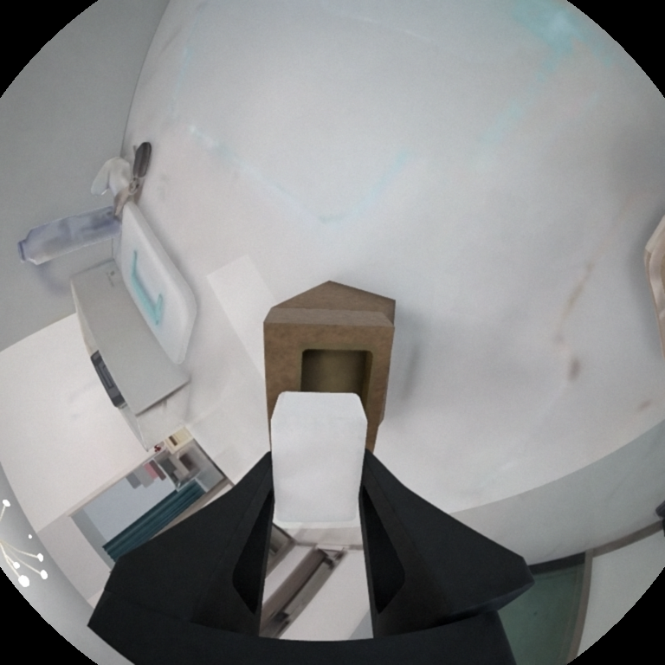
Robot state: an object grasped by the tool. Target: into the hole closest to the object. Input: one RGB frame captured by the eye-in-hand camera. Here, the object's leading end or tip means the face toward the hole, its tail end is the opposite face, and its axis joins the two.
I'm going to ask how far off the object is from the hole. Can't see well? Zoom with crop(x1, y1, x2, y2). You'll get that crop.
crop(230, 250, 480, 500)
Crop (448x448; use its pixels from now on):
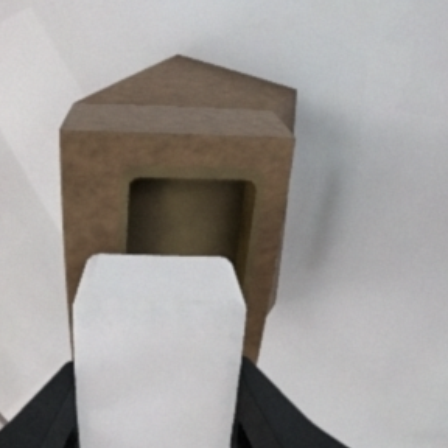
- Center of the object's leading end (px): (154, 352)
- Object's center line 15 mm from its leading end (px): (154, 389)
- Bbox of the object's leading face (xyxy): [82, 250, 231, 430]
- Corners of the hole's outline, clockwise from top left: (123, 176), (257, 180), (235, 337), (123, 337)
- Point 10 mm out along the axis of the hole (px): (187, 286)
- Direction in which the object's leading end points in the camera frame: [-0.05, -0.18, 0.98]
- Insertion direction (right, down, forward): [-0.07, -0.34, 0.94]
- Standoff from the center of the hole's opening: 31 mm
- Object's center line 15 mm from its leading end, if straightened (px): (156, 397)
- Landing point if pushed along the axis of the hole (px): (152, 280)
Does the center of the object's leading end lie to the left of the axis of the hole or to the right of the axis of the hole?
Left
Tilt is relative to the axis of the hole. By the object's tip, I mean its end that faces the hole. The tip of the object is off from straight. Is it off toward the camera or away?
away
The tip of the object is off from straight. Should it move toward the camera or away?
toward
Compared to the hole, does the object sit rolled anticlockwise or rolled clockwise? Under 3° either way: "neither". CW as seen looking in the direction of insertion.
neither
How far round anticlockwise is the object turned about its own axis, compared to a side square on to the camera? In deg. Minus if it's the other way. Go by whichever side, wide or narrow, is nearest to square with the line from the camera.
-1
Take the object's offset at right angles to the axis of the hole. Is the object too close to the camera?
No.
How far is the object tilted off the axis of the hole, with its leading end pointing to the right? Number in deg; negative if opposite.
1
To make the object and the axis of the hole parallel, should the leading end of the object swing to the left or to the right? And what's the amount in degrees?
1° left
